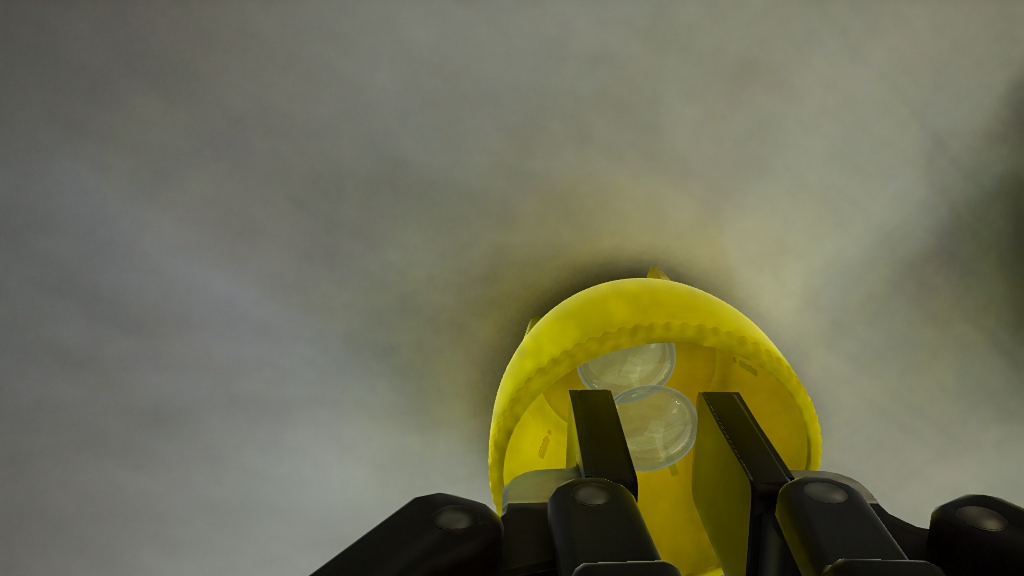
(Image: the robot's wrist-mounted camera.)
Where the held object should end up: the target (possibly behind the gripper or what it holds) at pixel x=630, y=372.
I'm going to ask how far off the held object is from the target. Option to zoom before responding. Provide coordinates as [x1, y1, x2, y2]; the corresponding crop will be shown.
[560, 290, 750, 480]
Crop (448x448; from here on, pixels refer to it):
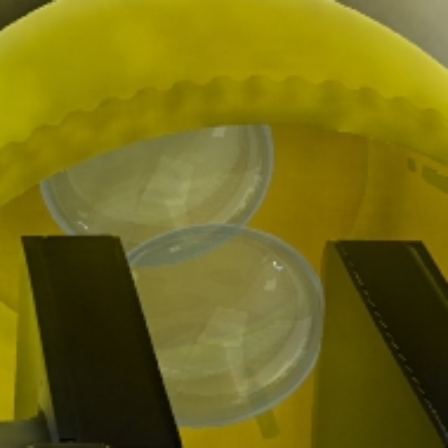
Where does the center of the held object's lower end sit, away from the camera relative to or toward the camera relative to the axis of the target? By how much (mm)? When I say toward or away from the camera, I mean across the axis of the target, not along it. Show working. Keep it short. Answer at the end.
Leading end at [200, 302], target at [165, 195]
Gap along the axis ≈ 11.7 mm
Pushed straight on, it lands at [177, 218]
Its miss has a component of 24.9 px away from the camera
Scale that way ≈ 9.9 px/mm
Offset = 24.9 / 9.9 = 2.5 mm
Answer: 2.5 mm away
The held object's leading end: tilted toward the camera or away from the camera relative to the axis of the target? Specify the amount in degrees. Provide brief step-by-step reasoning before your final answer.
If it were straight, the held object would be seen about 38° from end-on
It's seen about 47° from end-on
Its tail end leans 47 - 38 = 9° away from the camera, so its leading end points toward the camera
Answer: 9° toward
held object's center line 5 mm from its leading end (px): [209, 350]
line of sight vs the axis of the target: 35°
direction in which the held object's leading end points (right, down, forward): [-0.02, -0.62, 0.79]
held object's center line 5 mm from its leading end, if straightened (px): [211, 342]
